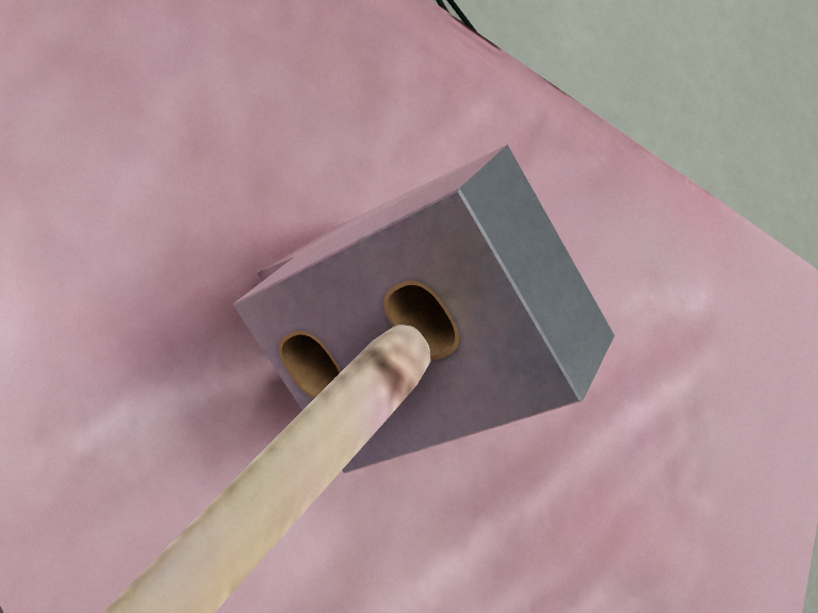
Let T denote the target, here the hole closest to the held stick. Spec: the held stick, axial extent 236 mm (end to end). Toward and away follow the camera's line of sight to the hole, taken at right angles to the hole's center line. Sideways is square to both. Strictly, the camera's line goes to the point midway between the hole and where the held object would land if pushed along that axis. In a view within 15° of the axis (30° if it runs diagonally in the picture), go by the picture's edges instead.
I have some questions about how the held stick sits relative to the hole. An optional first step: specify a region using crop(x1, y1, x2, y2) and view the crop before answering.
crop(290, 220, 520, 450)
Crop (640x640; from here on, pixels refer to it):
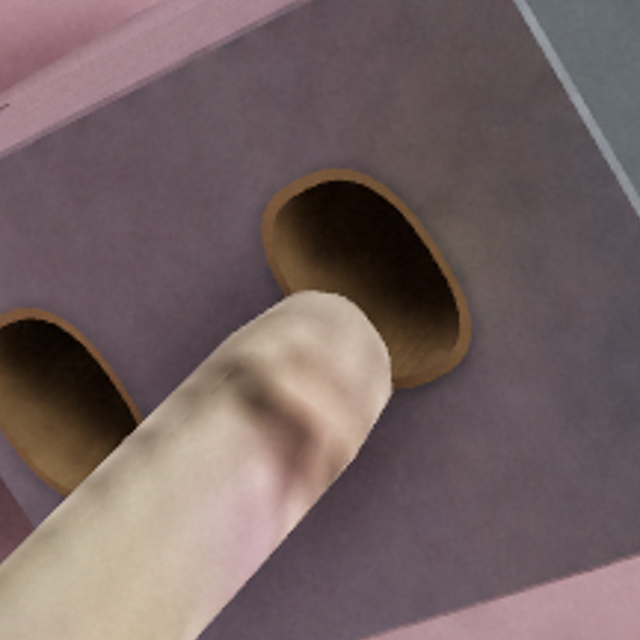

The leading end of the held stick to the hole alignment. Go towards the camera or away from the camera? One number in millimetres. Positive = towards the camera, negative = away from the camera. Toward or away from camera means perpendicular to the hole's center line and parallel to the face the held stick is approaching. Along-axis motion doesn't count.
3.4

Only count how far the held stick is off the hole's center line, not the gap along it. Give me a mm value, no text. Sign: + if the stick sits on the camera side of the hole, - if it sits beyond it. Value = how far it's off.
-3.4

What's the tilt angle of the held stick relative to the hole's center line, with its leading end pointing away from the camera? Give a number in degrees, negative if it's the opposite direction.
-15

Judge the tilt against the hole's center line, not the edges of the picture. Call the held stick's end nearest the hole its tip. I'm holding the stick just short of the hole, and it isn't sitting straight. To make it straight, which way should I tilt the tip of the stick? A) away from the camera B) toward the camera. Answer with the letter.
A

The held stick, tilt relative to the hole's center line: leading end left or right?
Right

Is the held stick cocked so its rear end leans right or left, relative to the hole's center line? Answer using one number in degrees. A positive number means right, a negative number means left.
-2
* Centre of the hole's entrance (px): [365, 280]
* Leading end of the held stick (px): [352, 332]
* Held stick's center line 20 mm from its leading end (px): [216, 477]
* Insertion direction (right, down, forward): [0.41, -0.44, 0.80]
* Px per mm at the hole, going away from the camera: 9.2
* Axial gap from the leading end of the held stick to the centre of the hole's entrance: 2.4 mm
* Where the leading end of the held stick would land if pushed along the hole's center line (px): [363, 319]
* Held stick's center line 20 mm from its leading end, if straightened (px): [250, 450]
